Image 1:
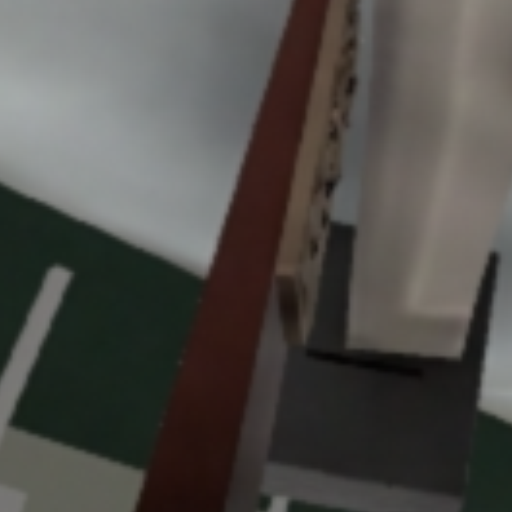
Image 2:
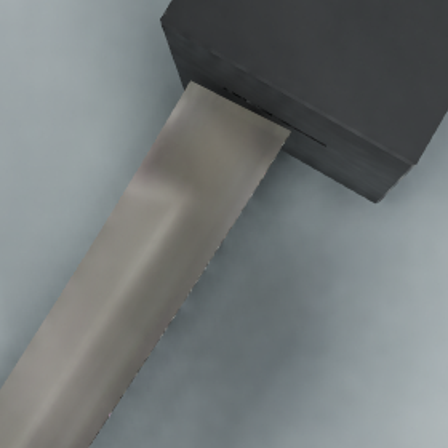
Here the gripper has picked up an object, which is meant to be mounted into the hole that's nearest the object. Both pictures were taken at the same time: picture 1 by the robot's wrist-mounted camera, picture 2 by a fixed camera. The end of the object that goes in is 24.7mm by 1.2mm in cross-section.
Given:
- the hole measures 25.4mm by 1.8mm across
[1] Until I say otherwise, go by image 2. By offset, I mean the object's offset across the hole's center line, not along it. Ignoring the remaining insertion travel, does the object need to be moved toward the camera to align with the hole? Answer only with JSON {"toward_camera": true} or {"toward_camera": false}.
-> {"toward_camera": true}
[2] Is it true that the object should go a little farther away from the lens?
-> No
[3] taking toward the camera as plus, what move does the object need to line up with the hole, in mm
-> +5.0 mm
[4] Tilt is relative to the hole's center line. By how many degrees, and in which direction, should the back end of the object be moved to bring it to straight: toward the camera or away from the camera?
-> 2°, toward the camera
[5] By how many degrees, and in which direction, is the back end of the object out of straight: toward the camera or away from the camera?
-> 2°, away from the camera
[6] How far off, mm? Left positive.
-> 7.4 mm
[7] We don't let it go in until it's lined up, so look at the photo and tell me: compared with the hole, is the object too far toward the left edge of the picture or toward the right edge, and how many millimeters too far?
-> Toward the left edge, 7.4 mm
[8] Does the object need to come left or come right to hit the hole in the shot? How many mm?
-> Right, 7.4 mm
